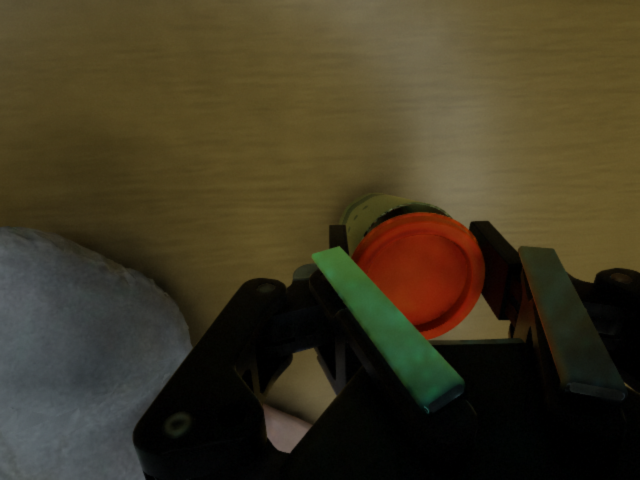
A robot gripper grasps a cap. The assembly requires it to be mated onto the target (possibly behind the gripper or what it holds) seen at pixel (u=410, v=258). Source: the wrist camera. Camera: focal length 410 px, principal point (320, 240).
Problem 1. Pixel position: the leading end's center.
(414, 276)
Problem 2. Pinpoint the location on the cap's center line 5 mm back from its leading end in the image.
(417, 282)
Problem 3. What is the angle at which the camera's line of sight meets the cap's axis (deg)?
30 degrees
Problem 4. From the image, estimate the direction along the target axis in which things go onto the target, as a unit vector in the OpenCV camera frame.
[-0.11, -0.25, 0.96]
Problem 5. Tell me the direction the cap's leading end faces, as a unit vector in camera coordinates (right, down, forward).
[-0.02, -0.37, 0.93]
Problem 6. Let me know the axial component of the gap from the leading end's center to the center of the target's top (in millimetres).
9.0 mm
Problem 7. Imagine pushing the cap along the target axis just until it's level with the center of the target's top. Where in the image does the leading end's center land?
(406, 269)
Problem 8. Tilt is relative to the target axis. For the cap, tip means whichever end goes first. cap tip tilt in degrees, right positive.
5
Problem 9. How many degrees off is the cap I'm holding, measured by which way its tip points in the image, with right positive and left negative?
5°
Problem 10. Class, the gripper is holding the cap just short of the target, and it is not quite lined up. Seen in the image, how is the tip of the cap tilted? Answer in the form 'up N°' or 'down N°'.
up 7°
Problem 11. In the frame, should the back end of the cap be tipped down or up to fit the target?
up
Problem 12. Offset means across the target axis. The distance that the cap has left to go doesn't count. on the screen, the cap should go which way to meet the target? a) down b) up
b
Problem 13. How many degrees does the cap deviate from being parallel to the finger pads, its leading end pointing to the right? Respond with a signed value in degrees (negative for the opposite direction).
-1
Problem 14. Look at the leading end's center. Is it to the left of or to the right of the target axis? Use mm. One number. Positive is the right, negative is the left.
-1.4
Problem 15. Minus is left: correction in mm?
1.4 mm
